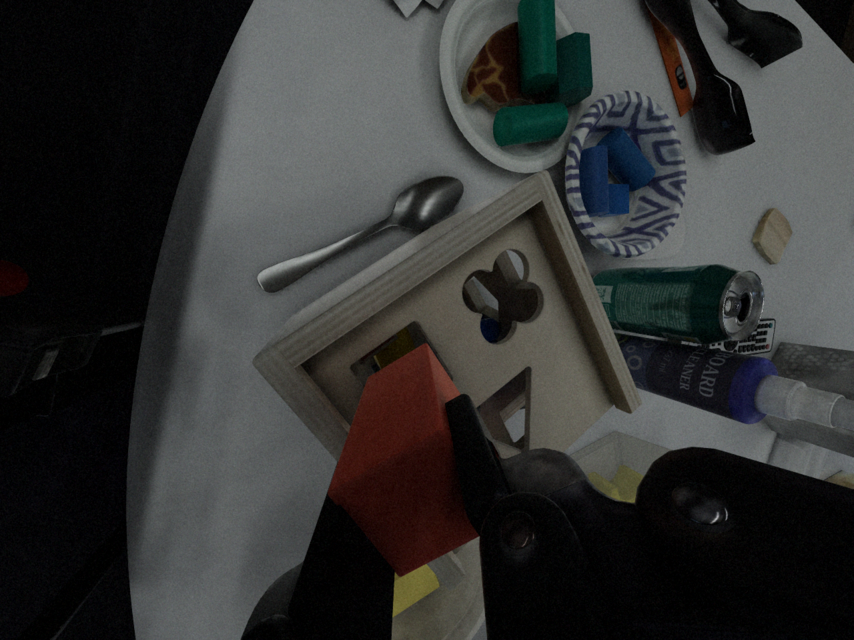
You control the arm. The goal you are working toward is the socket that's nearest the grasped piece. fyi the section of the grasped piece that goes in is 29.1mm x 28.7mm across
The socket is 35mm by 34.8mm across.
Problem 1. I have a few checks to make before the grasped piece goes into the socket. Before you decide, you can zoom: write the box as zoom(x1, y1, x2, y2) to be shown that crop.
zoom(300, 210, 580, 490)
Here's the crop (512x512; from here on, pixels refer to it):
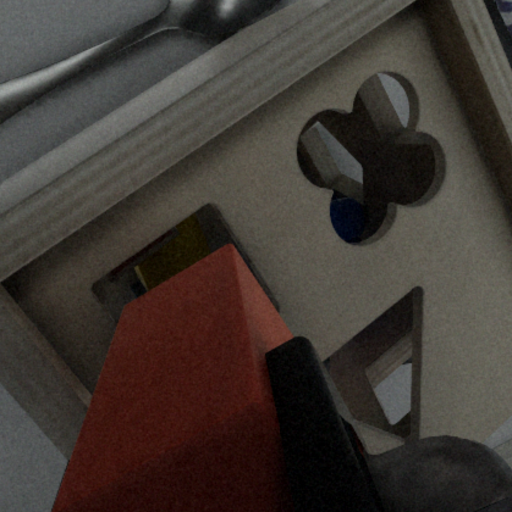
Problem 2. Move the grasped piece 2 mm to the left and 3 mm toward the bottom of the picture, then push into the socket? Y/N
No. That move goes the wrong way. Swing the grasped piece's tail end 17° to the right and 6° toward the top of the picture, pivoting on its leading end. Shift the grasped piece 2 mm to the left and 3 mm toward the top of the picture. Then slide it straight in.
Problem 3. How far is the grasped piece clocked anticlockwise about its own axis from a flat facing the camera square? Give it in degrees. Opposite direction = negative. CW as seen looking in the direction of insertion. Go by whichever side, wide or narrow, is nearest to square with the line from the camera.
32
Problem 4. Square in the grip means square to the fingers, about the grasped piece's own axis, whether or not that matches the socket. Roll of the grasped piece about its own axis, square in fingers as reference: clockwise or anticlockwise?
anticlockwise
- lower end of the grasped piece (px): (210, 323)
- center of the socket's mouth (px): (191, 300)
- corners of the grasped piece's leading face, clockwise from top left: (122, 305), (230, 239), (296, 340), (192, 401)
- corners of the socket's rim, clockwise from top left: (86, 287), (212, 199), (282, 311), (171, 398)
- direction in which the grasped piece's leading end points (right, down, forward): [-0.05, -0.23, 0.97]
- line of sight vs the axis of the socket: 23°
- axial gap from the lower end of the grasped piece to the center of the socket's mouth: 8 mm
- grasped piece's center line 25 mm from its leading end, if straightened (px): (251, 367)
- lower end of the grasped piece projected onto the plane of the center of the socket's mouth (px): (201, 312)
